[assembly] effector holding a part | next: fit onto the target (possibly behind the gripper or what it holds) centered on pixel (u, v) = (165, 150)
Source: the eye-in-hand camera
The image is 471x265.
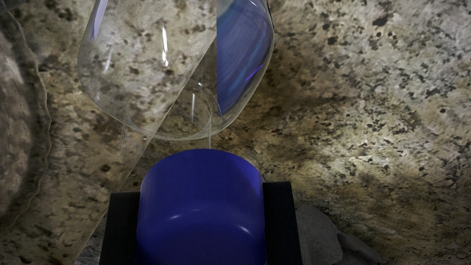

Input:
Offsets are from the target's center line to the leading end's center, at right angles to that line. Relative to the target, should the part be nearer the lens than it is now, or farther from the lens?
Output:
Farther

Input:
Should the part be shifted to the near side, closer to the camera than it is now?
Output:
No

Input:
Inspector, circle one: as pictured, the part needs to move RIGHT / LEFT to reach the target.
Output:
Left

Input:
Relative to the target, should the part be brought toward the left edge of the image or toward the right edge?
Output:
It should be brought toward the left edge.
